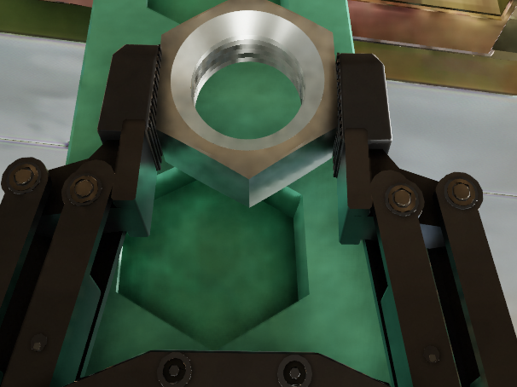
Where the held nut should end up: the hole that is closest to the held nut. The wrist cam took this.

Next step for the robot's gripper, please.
Tilt the held nut's back end 6° right and 12° away from the camera, pivoting on its leading end. Move the held nut 1.94 cm towards the camera. Then push it straight in.

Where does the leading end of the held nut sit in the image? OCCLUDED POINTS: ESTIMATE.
[248, 116]

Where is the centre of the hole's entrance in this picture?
[215, 240]

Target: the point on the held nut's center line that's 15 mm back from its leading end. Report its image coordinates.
[248, 85]

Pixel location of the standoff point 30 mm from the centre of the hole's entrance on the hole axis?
[231, 167]

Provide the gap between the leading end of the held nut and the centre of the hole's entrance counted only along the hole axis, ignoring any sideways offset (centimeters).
1.76 cm

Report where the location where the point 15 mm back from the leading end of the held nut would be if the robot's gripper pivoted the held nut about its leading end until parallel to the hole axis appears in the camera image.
[258, 73]

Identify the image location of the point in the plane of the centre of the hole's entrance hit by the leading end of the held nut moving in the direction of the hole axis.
[238, 159]

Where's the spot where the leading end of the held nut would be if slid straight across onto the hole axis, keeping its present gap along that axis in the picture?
[224, 200]
